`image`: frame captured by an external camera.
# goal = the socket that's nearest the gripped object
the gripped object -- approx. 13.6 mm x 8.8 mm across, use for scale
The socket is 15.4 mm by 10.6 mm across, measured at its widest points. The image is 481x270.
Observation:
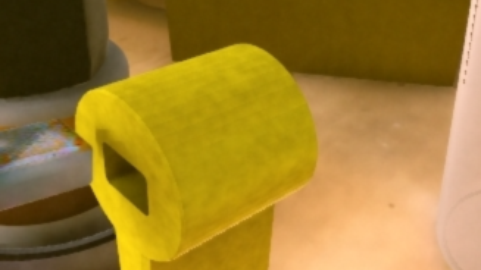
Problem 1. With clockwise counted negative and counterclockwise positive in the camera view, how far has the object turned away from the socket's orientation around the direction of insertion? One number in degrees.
+4°
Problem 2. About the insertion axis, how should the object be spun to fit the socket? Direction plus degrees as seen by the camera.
CW 4°
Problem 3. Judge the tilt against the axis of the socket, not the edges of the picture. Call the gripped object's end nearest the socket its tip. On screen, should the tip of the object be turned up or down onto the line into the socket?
up
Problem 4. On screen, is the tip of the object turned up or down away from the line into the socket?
down
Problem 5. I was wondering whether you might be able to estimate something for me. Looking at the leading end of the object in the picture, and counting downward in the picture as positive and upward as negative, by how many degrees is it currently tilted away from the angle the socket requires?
+7°
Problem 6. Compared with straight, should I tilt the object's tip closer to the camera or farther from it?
Closer to the camera.
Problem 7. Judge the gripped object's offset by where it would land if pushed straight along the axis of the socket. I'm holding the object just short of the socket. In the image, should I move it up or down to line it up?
down
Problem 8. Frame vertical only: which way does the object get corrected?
Toward the bottom
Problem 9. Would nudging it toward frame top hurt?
Yes
